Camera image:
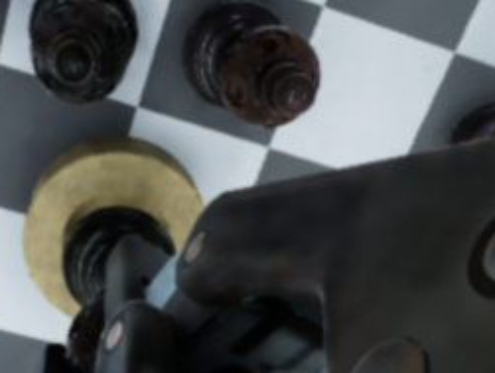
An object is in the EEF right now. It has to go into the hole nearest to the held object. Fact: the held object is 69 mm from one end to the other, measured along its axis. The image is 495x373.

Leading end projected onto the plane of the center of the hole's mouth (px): x=118, y=237

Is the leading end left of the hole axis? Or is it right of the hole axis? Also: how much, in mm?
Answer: 0.4 mm right
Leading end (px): x=120, y=258
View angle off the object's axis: 23 deg
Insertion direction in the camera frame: [-0.05, -0.41, 0.91]

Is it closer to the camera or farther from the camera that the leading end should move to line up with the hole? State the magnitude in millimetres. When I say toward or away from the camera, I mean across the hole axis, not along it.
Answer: 2.5 mm farther

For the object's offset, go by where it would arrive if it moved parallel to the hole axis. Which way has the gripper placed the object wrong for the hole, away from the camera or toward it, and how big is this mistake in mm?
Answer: Toward the camera, 2.5 mm.
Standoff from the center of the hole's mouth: 15.1 mm
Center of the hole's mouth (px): x=117, y=245
